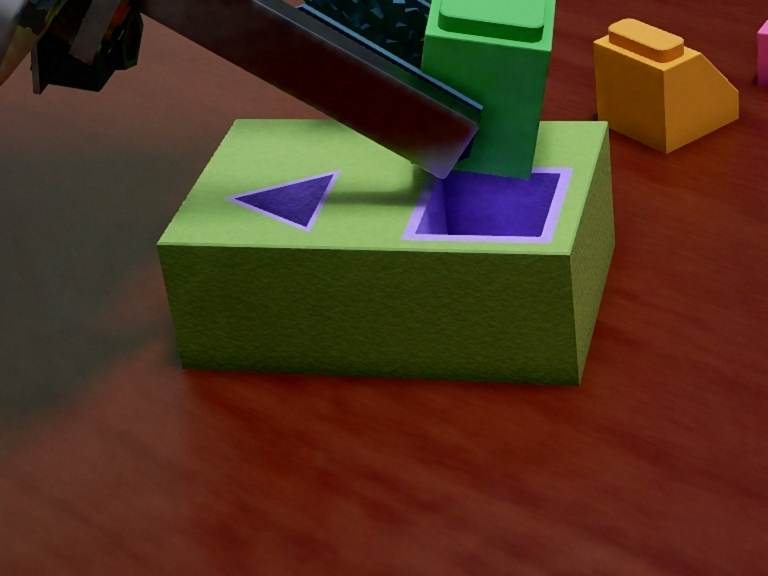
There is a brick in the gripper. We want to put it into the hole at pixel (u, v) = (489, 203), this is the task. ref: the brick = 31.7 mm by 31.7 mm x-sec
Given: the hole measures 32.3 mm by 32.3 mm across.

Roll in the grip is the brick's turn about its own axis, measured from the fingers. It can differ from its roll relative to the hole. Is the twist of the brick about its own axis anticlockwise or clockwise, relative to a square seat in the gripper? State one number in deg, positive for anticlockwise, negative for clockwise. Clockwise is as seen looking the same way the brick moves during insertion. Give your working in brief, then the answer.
Across its bottom, its midline runs from [415, 132] to [533, 149]
Square in the fingers, that would run from [416, 129] to [532, 152]
So it's rolled about 6° anticlockwise
Final answer: 6
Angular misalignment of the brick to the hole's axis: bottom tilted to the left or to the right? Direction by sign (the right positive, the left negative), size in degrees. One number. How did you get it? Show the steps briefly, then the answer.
Bottom at [474, 140]
30 mm back along its center line: [488, 42]
If it were straight, that would be at [464, 38]
The difference has a component of 23.7 px to the right
At about 3.88 px/mm, that's 23.7 / 3.88 = 6.1 mm
Its rear end leans asin(6.1 / 30) = 12° that way, so its bottom points to the left
Final answer: -12
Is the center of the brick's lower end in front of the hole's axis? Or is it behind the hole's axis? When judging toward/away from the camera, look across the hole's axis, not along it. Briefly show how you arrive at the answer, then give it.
Bottom at [474, 140], hole at [489, 203]
Gap along the axis ≈ 5.8 mm
Pushed straight in, it lands at [476, 160]
Its miss has a component of 44.1 px away from the viewer
Scale that way ≈ 1.84 px/mm
Offset = 44.1 / 1.84 = 24.0 mm
Final answer: Behind
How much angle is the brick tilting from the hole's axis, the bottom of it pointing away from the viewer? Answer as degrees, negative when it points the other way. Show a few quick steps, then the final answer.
If it were straight, the brick would be seen about 62° from end-on
It's seen about 59° from end-on
Its rear end leans 62 - 59 = 3° toward the viewer, so its bottom points away from the viewer
Final answer: 3
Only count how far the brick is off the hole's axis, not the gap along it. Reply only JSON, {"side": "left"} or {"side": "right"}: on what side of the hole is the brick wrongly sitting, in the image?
{"side": "left"}
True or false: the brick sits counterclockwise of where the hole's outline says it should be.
True.
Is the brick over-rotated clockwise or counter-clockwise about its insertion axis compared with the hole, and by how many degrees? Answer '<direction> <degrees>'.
counter-clockwise 7
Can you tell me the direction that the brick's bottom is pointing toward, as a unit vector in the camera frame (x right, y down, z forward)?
[-0.09, 0.80, 0.59]
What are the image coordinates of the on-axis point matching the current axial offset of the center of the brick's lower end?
[487, 183]
